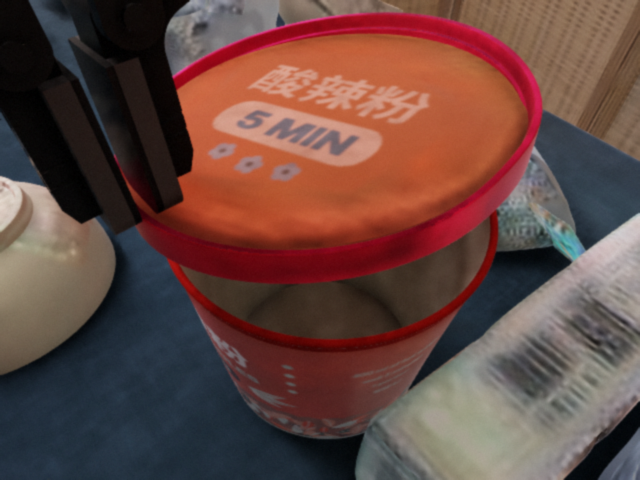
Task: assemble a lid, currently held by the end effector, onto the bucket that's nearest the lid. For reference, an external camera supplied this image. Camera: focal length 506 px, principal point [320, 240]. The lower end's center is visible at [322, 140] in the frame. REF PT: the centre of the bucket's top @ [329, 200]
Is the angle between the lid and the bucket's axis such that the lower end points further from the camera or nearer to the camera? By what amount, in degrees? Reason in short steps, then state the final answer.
Lower end at [322, 140]
10 mm back along its center line: [318, 111]
If it were straight, that would be at [322, 113]
The difference has a component of 2.2 px further from the camera
At about 2.02 px/mm, that's 2.2 / 2.02 = 1.1 mm
Its upper end leans asin(1.1 / 10) = 6° that way, so its lower end points nearer to the camera
So: nearer, 6°
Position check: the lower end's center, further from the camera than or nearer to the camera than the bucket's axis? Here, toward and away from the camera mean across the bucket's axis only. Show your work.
Lower end at [322, 140], bucket at [329, 200]
Gap along the axis ≈ 22.2 mm
Pushed straight on, it lands at [321, 192]
Its miss has a component of 8.0 px further from the camera
Scale that way ≈ 2.07 px/mm
Offset = 8.0 / 2.07 = 3.9 mm
So: further
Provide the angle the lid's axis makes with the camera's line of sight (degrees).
58°
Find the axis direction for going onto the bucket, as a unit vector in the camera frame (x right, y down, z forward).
[-0.01, 0.65, 0.76]
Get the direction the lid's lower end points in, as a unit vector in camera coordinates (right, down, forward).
[0.12, 0.73, 0.68]
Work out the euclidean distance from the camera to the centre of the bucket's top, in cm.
17.1 cm
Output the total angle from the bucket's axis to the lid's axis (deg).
10°
